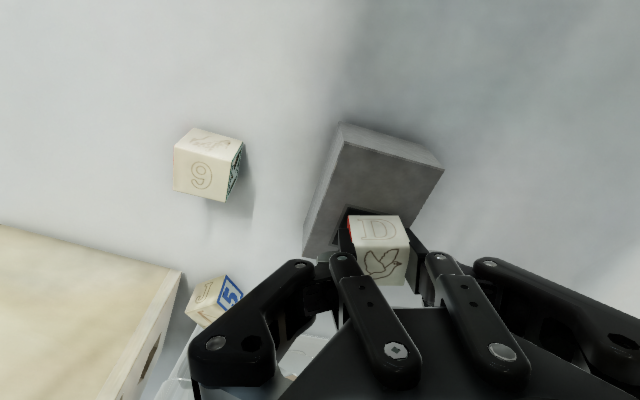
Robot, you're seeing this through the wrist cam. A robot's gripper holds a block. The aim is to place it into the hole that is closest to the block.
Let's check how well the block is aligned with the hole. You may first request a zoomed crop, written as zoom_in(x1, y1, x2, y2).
zoom_in(280, 170, 430, 320)
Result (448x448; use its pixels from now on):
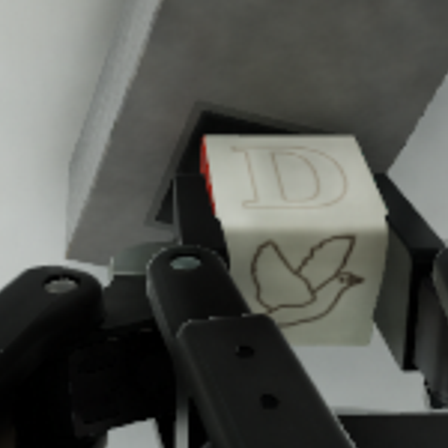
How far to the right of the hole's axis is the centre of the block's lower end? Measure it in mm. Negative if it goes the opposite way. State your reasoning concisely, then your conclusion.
Leading end at (271,191), hole at (247,183)
Gap along the axis ≈ 1.7 mm
Pushed straight in, it lands at (270,186)
Its miss has a component of 21.2 px to the right
Scale that way ≈ 4.76 px/mm
Offset = 21.2 / 4.76 = 4.5 mm
Answer: 4.5
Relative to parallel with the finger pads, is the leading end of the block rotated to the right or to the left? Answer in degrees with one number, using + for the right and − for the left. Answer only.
0
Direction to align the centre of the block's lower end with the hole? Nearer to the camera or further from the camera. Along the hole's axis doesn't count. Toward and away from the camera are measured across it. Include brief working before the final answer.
Leading end at (271,191), hole at (247,183)
Gap along the axis ≈ 1.7 mm
Pushed straight in, it lands at (270,186)
Its miss has a component of 7.3 px further from the camera
Scale that way ≈ 3.59 px/mm
Offset = 7.3 / 3.59 = 2.0 mm
Answer: Nearer
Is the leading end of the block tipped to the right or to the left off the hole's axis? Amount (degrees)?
0 degrees
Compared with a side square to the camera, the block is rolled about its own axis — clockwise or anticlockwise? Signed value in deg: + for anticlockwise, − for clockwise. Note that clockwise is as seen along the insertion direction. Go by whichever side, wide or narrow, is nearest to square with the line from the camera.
-16
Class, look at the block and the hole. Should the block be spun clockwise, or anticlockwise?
clockwise
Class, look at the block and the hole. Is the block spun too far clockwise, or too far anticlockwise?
anticlockwise
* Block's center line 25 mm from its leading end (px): (292,273)
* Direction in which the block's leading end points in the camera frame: [0.00, -0.50, 0.87]
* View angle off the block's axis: 38 degrees
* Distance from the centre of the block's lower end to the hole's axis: 4.9 mm
